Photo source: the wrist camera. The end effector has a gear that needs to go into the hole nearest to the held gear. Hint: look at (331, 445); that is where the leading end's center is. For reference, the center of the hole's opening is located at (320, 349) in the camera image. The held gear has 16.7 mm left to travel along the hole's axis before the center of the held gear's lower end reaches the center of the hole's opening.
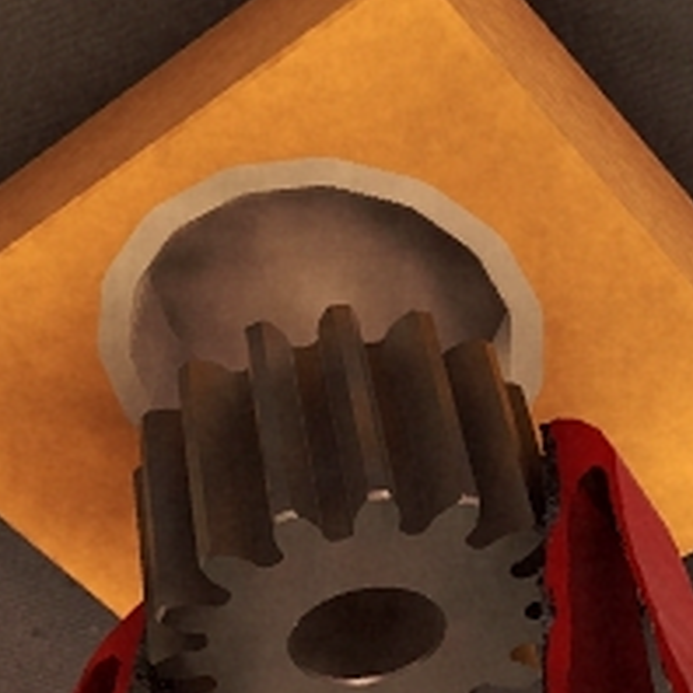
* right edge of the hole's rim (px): (512, 374)
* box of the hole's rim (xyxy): [130, 187, 512, 493]
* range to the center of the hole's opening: 21.7 cm
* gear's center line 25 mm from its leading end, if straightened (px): (310, 613)
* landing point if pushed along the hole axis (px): (343, 349)

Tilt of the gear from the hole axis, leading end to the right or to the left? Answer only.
left

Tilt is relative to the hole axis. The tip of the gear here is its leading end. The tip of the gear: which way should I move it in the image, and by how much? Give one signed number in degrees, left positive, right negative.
-13°

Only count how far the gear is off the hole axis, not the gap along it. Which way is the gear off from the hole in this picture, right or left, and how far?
Right, 2.6 mm

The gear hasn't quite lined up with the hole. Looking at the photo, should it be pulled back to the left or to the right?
It should be pulled back to the left.

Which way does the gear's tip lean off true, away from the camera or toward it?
Toward

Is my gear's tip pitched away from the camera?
No.
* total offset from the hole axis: 2.6 mm
